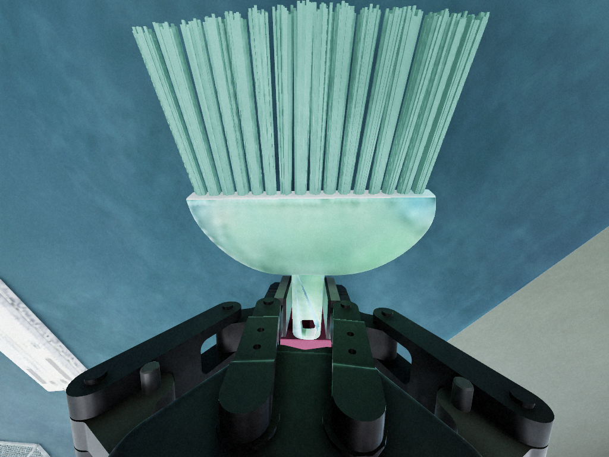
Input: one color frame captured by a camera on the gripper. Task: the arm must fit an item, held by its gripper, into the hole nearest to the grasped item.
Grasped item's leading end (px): (306, 335)
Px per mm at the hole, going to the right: 1.1
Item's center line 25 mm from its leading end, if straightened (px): (307, 312)
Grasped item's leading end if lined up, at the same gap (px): (294, 323)
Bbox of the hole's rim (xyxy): [278, 317, 310, 331]

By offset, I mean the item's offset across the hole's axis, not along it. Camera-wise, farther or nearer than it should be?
Nearer

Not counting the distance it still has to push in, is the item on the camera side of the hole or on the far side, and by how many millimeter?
On the camera side, 11.9 mm.
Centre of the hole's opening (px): (294, 323)

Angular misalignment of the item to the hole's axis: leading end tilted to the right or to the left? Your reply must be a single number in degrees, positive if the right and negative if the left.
1

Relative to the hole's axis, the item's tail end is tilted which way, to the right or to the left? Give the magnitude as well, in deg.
1 deg left
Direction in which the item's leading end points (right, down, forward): [-0.01, 0.83, 0.55]

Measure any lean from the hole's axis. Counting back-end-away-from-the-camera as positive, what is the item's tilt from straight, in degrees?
-8 degrees

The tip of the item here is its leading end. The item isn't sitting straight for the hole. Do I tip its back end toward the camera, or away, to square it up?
Away
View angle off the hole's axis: 41 deg
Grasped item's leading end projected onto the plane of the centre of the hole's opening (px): (306, 336)
